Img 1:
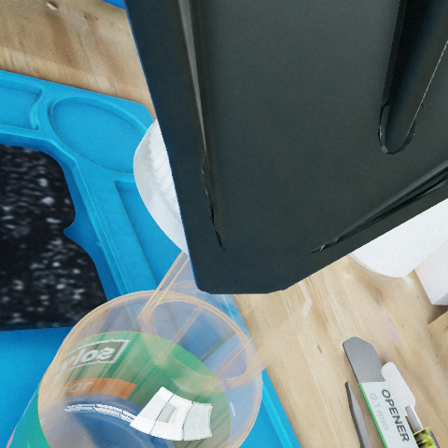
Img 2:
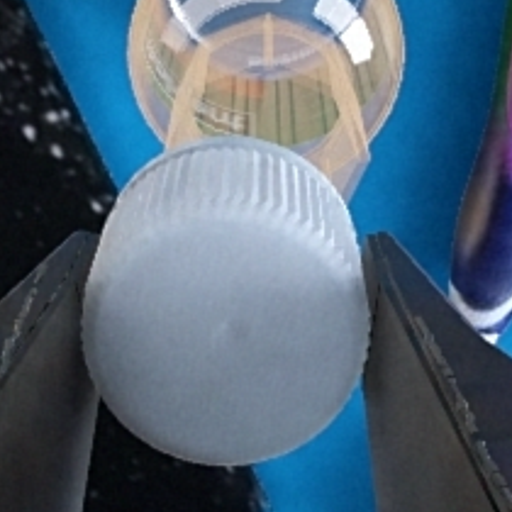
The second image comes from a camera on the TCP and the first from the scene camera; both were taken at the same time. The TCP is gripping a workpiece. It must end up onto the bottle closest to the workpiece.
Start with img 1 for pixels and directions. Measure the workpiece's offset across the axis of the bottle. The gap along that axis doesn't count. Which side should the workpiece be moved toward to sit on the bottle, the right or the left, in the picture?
right
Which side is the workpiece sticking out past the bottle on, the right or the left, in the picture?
left
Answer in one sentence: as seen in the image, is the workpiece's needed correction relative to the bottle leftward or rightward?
Its needed correction is rightward.
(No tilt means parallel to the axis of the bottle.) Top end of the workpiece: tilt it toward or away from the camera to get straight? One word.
toward
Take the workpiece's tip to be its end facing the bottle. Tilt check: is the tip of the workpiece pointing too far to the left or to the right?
left
